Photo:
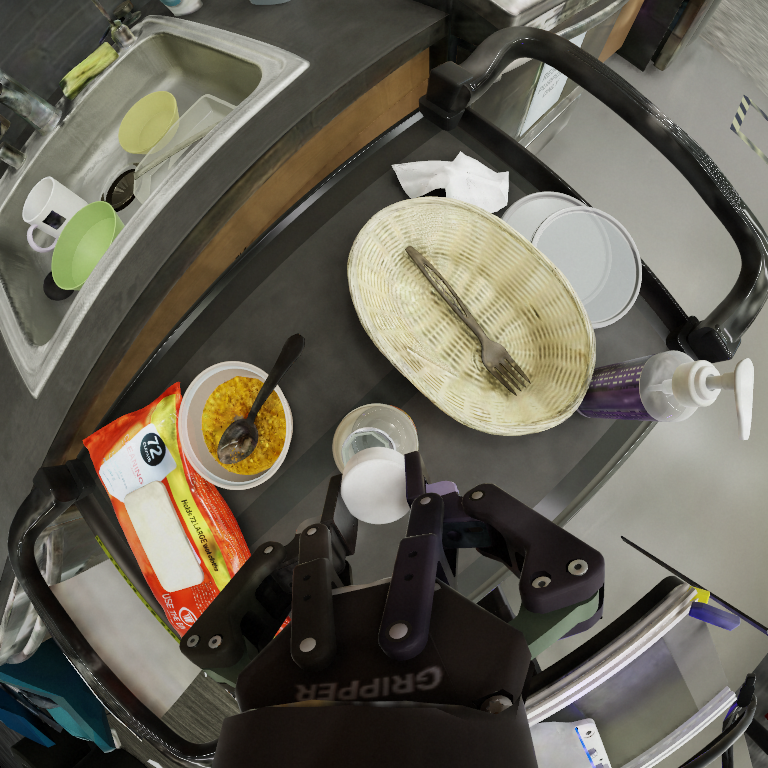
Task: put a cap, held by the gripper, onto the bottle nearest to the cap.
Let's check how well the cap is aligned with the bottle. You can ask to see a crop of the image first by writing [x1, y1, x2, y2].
[330, 400, 480, 550]
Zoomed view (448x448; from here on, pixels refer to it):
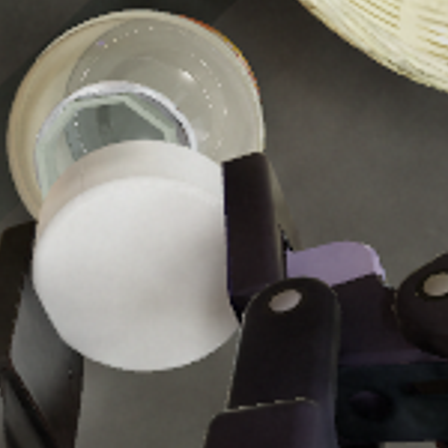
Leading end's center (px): [144, 237]
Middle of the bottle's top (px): [106, 166]
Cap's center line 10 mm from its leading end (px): [144, 268]
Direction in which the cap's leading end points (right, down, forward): [-0.02, -0.25, 0.97]
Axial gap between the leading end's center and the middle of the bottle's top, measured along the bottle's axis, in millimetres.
Hard to tell from nearly end-on: about 28 to 51 mm. A side view would help.
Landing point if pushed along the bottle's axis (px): [166, 198]
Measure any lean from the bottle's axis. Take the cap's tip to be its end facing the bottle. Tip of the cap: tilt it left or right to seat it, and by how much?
Right by 6°
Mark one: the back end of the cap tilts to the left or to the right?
right
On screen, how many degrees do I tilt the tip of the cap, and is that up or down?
18°, down
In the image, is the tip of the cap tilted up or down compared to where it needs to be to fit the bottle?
up
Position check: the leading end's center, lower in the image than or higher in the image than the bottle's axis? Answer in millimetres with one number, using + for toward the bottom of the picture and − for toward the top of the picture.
6
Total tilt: 18°
